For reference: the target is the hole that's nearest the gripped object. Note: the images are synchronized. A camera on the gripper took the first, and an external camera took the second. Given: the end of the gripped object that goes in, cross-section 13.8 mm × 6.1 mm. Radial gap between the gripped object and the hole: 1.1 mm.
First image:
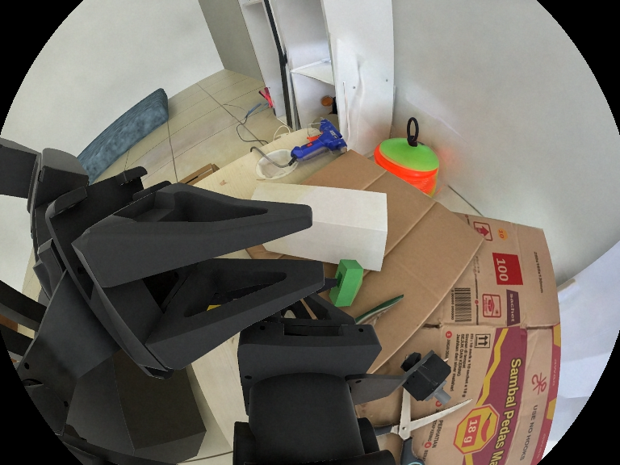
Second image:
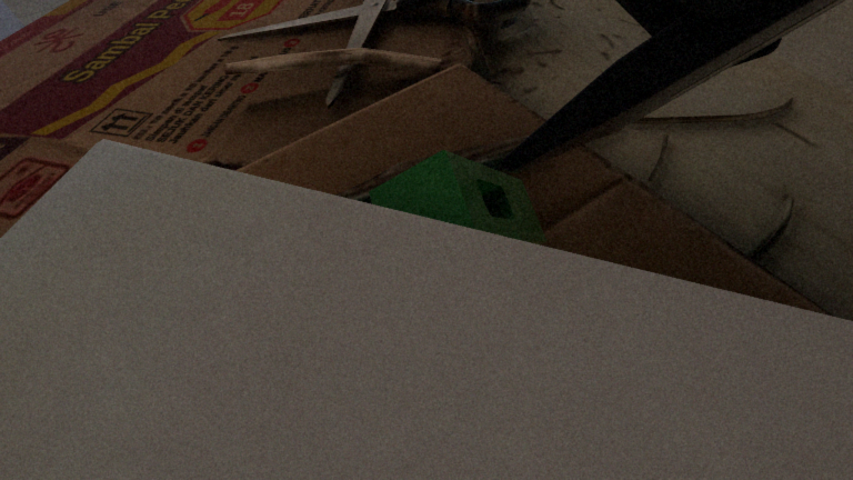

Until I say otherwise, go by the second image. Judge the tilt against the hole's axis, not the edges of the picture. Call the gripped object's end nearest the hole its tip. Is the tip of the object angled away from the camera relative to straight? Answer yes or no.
no

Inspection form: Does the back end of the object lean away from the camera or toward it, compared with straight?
The back end leans 5° away from the camera.

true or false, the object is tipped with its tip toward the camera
true

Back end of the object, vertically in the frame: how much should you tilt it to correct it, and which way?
5°, down

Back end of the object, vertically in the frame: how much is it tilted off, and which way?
5°, up

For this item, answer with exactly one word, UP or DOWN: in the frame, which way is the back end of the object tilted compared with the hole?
UP

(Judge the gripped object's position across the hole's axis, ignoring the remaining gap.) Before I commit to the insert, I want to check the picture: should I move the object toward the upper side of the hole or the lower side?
Move it toward the lower side in the picture.

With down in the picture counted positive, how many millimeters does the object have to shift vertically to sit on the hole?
5.0 mm

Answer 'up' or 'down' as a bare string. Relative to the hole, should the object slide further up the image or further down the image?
down
